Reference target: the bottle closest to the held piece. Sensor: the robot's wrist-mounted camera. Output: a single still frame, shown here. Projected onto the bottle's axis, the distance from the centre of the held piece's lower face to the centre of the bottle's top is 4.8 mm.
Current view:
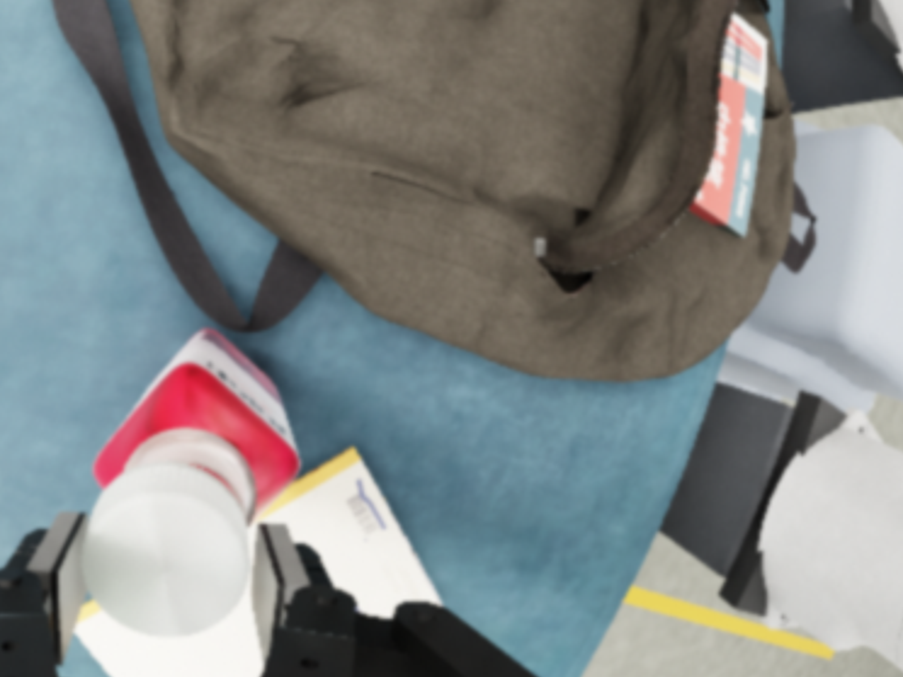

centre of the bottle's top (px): [182, 521]
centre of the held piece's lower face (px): [168, 534]
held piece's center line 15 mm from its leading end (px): [166, 564]
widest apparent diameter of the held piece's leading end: 156 px
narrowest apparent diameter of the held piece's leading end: 138 px
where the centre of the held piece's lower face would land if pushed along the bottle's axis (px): [170, 527]
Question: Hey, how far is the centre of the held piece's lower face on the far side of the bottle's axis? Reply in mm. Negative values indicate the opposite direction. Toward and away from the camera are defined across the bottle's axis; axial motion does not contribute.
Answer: 2.4
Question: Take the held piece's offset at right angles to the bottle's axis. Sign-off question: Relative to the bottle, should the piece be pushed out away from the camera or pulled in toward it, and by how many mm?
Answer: In toward the camera, 2.4 mm
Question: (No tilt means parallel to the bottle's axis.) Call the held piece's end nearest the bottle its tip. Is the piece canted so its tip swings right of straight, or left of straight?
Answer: Left
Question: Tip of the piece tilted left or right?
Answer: Left
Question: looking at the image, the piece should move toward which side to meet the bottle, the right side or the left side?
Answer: the right side
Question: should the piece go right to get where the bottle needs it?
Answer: yes
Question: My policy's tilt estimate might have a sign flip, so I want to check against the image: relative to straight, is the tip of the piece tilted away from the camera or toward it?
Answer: The tip is tilted toward the camera.
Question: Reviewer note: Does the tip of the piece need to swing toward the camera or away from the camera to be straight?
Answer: The tip needs to swing 4° away from the camera.
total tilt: 5°
